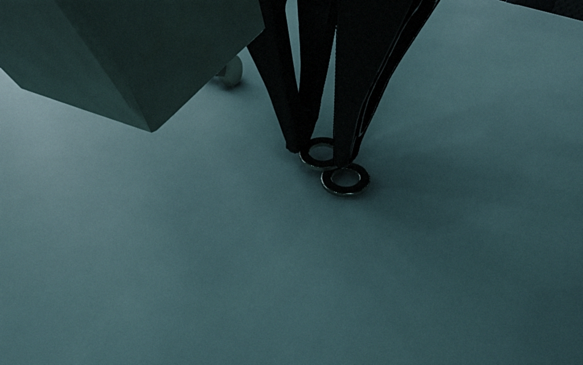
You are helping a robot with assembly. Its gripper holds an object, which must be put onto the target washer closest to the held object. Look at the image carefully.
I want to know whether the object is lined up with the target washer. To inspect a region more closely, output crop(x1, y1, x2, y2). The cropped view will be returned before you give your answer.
crop(230, 70, 410, 250)
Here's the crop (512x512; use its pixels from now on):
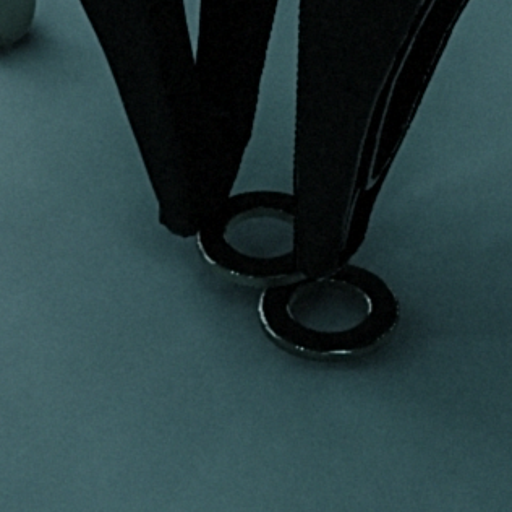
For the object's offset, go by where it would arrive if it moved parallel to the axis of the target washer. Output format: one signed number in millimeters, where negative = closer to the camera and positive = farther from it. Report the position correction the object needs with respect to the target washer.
-10.2
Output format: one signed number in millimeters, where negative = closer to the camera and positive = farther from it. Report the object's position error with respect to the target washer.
10.2
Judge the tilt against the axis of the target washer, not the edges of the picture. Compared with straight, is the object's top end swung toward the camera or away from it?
The top end is swung toward the camera.
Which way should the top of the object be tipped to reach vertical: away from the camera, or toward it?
away
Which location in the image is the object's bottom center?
(263, 241)
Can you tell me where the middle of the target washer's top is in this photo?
(328, 304)
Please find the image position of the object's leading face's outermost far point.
(265, 199)
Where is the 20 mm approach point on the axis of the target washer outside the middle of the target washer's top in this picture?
(334, 184)
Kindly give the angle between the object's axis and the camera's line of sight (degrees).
49.2°
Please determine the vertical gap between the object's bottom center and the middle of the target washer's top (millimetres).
2.9 mm
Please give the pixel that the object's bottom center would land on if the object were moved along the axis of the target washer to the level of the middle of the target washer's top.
(263, 257)
